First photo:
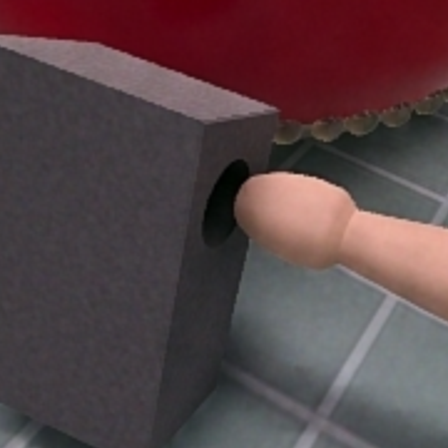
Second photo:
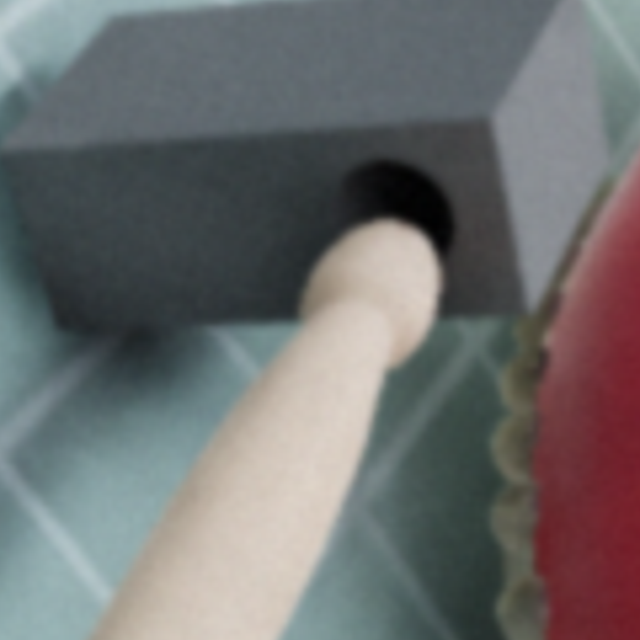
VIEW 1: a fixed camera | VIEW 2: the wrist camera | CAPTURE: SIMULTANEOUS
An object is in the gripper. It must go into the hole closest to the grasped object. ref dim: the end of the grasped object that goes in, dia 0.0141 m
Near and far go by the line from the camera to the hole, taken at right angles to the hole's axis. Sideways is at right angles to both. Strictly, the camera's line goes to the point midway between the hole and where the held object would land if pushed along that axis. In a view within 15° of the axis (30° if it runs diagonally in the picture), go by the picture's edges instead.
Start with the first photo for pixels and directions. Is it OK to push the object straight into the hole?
No. Shift the object 1.7 mm toward the bottom of the picture and 2.8 mm toward the viewer. Then push it straight in.
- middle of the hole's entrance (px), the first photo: (227, 204)
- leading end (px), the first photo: (241, 198)
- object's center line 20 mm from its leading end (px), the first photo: (356, 240)
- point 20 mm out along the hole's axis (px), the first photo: (345, 250)
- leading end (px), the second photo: (399, 246)
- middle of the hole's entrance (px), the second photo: (391, 218)
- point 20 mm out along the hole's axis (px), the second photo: (334, 312)
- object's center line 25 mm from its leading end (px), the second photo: (332, 368)
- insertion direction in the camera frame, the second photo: [0.40, -0.62, 0.67]
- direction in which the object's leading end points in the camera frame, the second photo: [0.38, -0.63, 0.68]
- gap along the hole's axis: 0.7 mm
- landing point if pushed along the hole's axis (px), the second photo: (401, 243)
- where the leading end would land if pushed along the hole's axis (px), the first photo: (237, 196)

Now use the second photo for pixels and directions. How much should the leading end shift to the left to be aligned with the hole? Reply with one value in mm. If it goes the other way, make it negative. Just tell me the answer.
2.4
